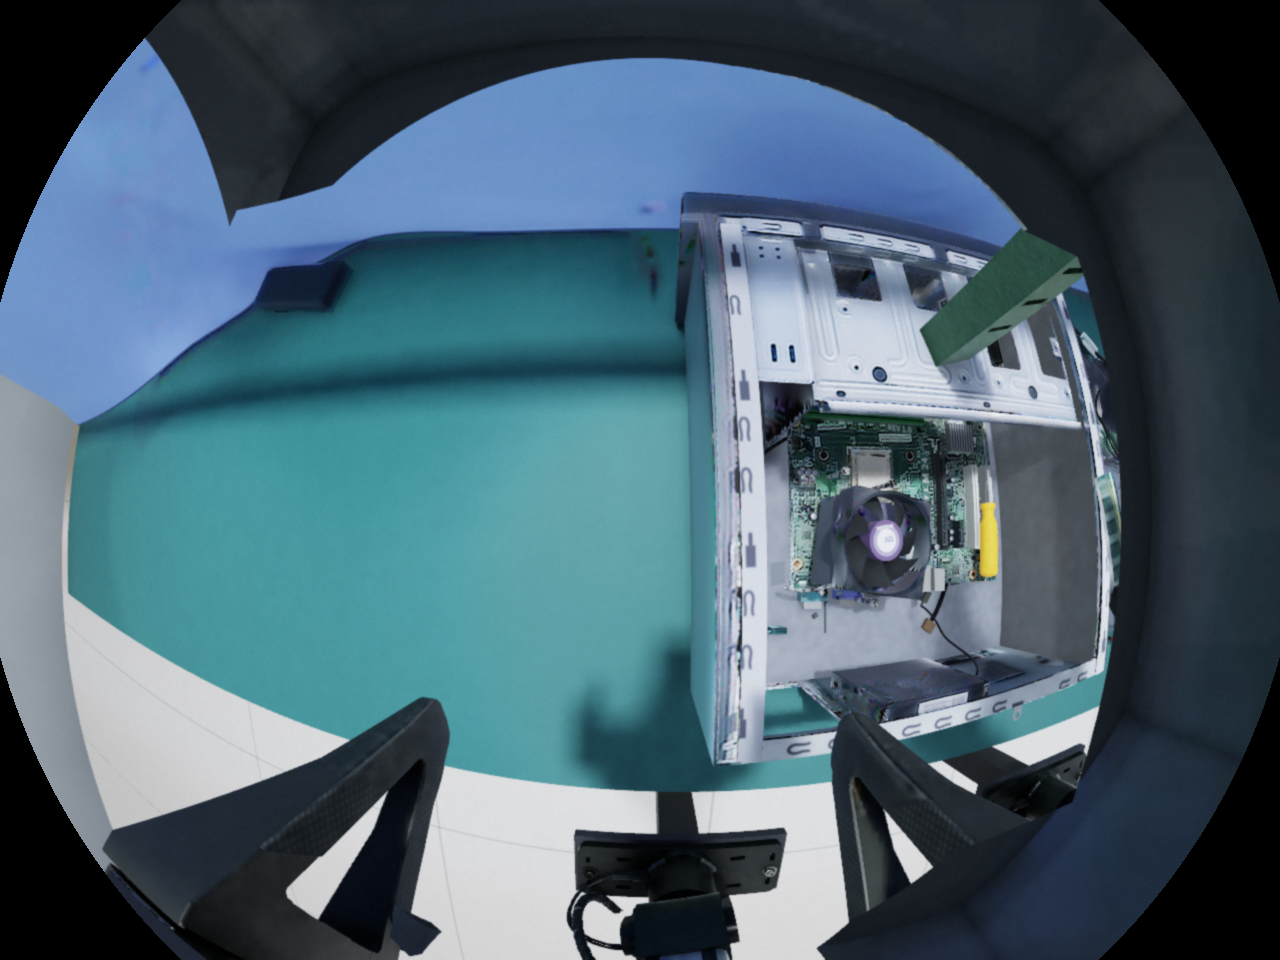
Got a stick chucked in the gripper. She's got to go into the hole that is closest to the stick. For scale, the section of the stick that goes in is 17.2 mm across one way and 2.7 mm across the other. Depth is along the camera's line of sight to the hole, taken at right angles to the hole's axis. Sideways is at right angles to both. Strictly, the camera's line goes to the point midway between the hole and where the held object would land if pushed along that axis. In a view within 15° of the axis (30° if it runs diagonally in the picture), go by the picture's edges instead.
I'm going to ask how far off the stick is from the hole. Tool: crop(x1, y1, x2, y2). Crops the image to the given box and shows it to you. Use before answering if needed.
crop(800, 240, 1260, 700)
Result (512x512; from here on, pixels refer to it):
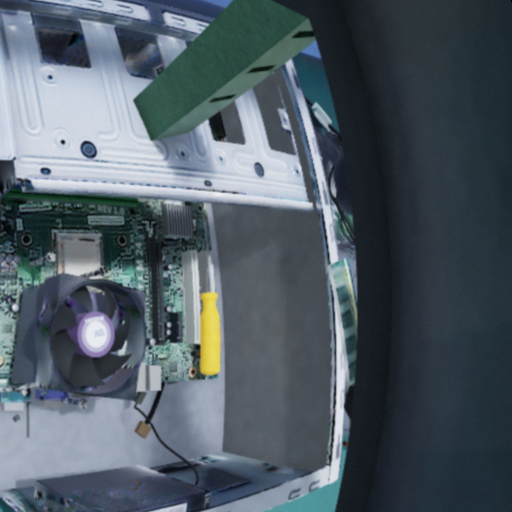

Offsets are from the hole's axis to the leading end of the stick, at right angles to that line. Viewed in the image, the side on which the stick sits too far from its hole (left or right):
Right

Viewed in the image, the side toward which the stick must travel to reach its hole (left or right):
Left

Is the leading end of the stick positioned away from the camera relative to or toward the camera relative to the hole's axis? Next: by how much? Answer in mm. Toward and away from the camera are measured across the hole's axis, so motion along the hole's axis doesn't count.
Unclear from this view: somewhere between 8.0 mm toward and 3.0 mm away. I'd look again from closer, or from another side.

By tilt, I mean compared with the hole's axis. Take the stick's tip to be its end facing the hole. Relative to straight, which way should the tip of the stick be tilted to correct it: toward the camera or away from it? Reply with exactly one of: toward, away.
toward

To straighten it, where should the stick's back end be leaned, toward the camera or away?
It should be leaned away from the camera.
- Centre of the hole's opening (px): x=261, y=69
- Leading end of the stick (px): x=337, y=261
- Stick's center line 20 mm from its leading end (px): x=346, y=301
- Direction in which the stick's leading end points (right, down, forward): [-0.18, -0.96, 0.19]
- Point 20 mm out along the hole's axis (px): x=278, y=105
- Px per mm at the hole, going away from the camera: 0.4
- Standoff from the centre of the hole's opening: 101.1 mm
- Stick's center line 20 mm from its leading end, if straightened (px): x=346, y=301
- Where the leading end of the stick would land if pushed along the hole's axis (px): x=268, y=65
